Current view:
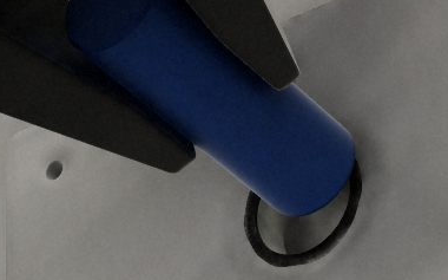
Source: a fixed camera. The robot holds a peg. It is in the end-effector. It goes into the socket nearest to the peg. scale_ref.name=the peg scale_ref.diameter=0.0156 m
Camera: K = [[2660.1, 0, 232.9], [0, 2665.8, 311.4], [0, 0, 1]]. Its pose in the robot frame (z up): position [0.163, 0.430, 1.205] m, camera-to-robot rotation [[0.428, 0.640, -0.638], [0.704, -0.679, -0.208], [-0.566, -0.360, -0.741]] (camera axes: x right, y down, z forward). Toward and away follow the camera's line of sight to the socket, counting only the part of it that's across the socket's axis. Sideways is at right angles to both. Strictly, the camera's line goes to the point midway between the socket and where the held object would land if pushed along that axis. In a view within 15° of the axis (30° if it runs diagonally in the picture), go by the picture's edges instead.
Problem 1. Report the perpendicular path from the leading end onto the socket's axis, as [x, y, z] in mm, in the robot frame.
[-1.5, -5.1, 0.0]

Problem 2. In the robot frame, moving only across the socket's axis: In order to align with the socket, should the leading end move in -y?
Yes

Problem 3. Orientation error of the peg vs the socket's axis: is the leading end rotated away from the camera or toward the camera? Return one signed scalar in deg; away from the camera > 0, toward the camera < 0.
-3.7

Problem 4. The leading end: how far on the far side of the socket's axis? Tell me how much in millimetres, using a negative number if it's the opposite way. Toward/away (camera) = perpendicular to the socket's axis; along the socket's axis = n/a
-2.6

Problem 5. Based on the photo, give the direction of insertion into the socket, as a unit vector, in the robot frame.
[0.00, 0.00, -1.00]

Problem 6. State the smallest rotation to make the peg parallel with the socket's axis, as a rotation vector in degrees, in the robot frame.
[2, 4, 0]
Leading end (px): (312,170)
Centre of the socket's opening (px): (301,201)
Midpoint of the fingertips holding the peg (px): (238,101)
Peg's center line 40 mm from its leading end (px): (148,33)
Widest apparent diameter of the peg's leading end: 107 px
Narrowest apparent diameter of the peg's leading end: 73 px
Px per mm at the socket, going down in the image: 6.8
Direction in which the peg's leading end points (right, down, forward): [0.57, 0.43, 0.70]
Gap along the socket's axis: 4.9 mm
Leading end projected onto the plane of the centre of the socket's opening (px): (330,184)
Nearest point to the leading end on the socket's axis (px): (283,188)
